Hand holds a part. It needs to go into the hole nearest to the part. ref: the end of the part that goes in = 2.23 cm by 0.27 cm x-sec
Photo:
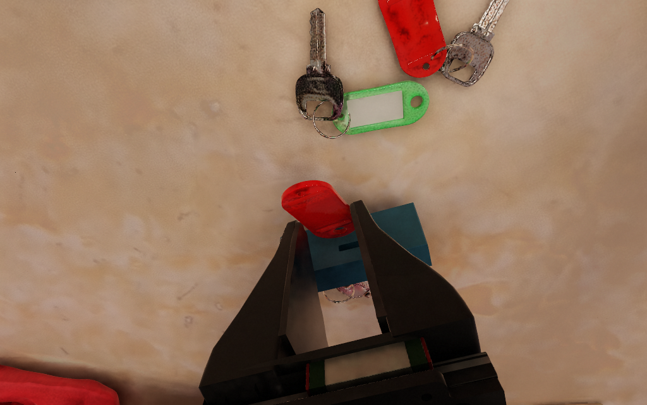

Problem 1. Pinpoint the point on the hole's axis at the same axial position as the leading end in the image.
(357, 230)
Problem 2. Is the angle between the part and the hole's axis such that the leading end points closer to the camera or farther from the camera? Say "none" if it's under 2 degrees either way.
Farther
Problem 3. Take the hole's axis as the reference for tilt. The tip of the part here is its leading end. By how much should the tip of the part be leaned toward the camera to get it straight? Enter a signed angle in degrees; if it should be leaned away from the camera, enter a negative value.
16°
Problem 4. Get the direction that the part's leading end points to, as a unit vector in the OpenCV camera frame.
[0.42, 0.43, 0.80]
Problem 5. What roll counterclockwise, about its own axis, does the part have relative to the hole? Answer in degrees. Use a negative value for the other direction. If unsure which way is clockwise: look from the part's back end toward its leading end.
0
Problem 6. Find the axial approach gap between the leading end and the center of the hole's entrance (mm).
9.4 mm
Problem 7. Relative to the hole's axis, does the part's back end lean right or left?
Left
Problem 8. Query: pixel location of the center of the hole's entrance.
(361, 242)
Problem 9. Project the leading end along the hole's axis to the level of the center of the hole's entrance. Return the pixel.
(349, 245)
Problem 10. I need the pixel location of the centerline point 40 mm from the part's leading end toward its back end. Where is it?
(306, 196)
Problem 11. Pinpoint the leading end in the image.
(344, 233)
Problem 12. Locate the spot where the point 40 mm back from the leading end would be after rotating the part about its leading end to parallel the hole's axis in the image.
(318, 170)
